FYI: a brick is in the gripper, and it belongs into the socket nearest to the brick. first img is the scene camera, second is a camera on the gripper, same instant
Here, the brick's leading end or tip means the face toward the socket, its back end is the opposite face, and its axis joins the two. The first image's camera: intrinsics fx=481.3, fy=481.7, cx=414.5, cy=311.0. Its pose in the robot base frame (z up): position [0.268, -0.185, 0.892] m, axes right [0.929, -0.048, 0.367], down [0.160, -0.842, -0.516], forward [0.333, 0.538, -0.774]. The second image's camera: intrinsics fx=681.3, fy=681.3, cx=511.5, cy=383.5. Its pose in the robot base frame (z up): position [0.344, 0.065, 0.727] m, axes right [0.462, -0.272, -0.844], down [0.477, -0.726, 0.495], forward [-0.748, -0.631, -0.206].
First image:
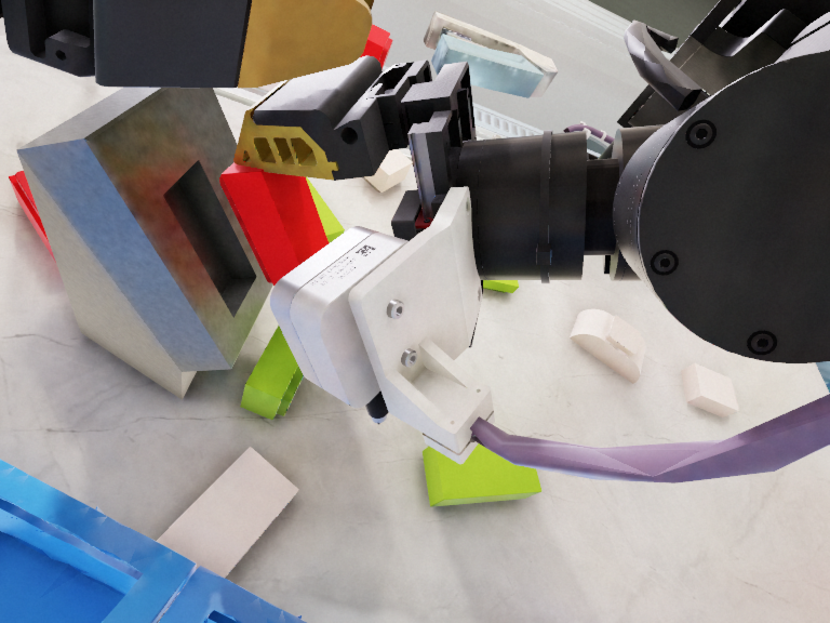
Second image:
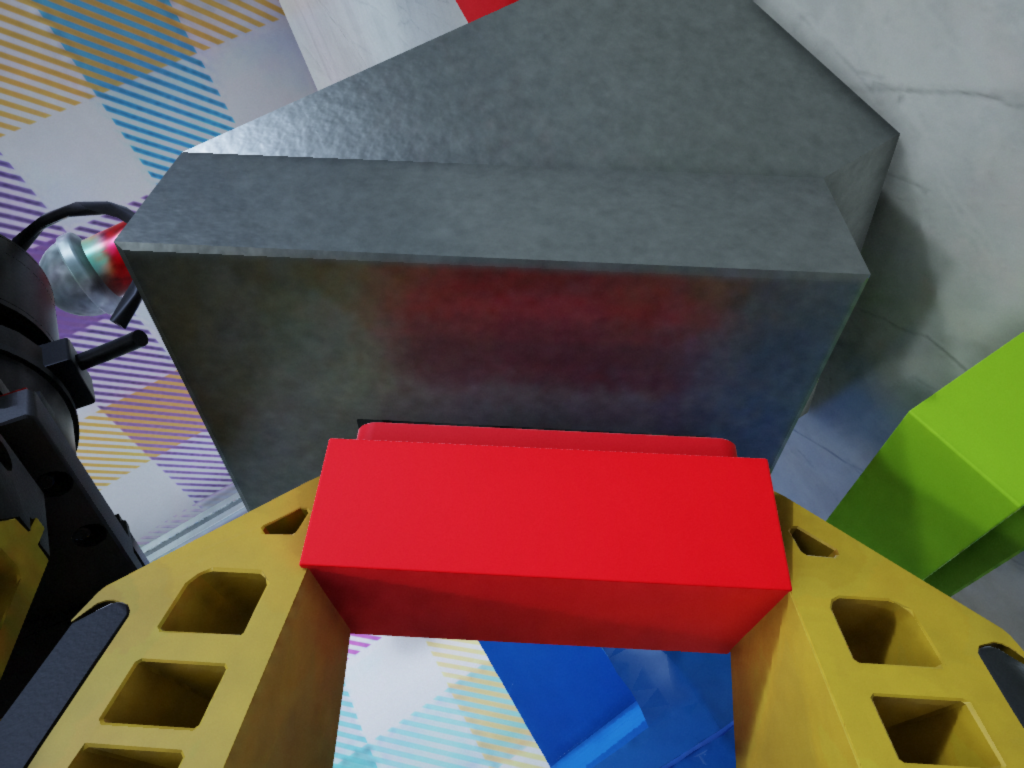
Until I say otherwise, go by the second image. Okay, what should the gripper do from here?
Tilt the brick's back end 7° toward the camera, pivoting on its leading end. Move the brick 2.8 mm left and 19.5 mm away from the camera. Then push it straight in.

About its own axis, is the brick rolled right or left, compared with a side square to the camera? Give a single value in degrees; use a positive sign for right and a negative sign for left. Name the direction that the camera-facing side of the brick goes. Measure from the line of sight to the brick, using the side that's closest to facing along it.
+2
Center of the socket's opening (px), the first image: (216, 242)
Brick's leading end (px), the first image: (257, 221)
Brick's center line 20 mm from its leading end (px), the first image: (294, 219)
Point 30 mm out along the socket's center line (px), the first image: (277, 235)
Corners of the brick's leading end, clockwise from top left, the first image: (216, 178), (246, 151), (290, 254), (268, 285)
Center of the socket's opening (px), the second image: (527, 478)
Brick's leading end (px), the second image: (543, 470)
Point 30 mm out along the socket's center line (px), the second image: (520, 622)
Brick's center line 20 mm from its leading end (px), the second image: (539, 587)
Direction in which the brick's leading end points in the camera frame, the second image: [0.05, -0.81, 0.58]
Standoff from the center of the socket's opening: 12.0 mm
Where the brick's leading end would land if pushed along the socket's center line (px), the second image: (544, 415)
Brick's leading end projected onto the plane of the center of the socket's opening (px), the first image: (235, 223)

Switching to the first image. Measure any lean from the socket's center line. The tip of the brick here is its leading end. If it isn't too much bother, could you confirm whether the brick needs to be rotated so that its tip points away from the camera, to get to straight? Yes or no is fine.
No

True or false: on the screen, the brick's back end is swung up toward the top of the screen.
False

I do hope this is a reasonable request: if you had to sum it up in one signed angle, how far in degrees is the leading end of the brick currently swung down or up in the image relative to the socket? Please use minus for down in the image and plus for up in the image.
+4°
